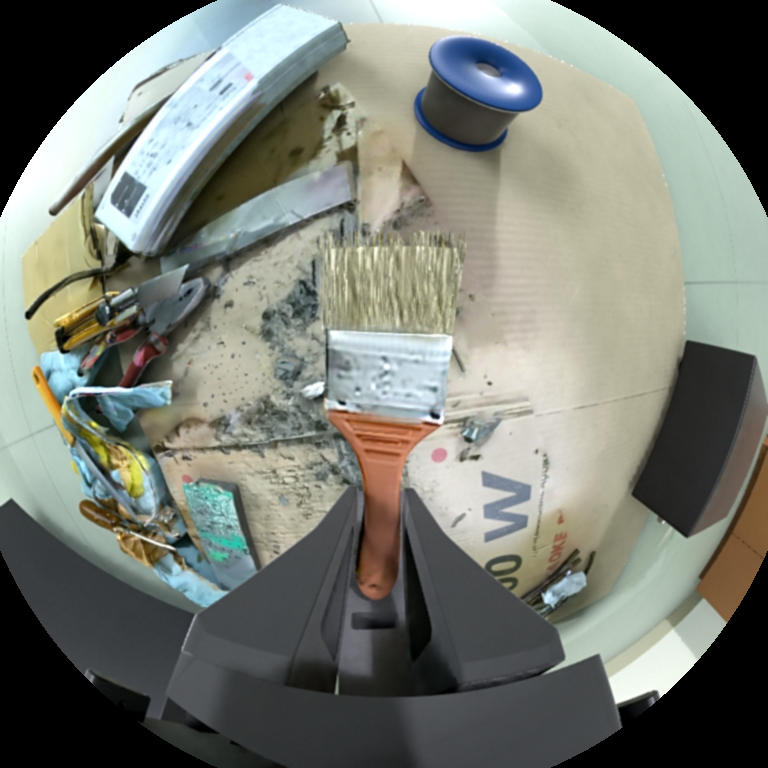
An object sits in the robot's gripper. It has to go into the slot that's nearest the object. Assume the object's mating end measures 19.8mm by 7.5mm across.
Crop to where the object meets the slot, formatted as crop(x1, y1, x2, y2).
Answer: crop(270, 470, 440, 640)
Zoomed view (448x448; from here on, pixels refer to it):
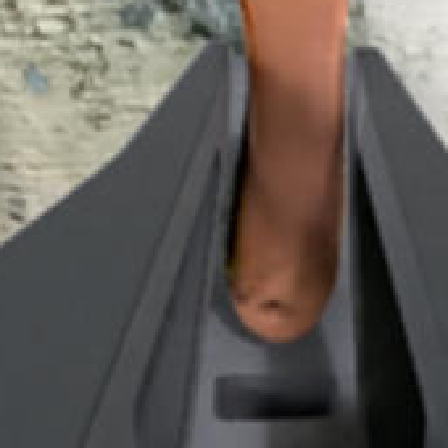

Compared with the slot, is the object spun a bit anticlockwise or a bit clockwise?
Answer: clockwise

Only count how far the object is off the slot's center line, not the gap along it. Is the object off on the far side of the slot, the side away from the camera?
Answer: Yes

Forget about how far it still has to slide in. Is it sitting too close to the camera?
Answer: No

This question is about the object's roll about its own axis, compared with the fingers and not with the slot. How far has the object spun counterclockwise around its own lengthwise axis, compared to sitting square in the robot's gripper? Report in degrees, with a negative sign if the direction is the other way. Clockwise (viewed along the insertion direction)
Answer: -6

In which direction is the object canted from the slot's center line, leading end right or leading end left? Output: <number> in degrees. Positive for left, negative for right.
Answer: 0

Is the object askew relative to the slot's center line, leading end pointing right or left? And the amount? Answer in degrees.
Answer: 0 deg

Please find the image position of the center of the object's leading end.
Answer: (278, 330)

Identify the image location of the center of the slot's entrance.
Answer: (276, 396)

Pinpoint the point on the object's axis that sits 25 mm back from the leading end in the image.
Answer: (281, 251)

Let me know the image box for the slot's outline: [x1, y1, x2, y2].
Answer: [212, 371, 341, 420]

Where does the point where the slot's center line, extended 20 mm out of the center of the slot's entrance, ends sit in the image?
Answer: (279, 343)

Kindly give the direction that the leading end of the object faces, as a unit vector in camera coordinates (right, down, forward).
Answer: [-0.04, 0.97, 0.24]

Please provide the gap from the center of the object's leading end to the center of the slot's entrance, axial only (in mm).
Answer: 5.6

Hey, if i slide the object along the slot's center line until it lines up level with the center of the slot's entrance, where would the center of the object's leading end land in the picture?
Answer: (277, 344)

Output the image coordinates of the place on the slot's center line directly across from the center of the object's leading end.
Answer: (277, 382)

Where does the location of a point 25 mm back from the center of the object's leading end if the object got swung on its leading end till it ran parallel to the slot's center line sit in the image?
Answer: (281, 252)

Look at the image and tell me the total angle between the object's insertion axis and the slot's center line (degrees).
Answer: 1
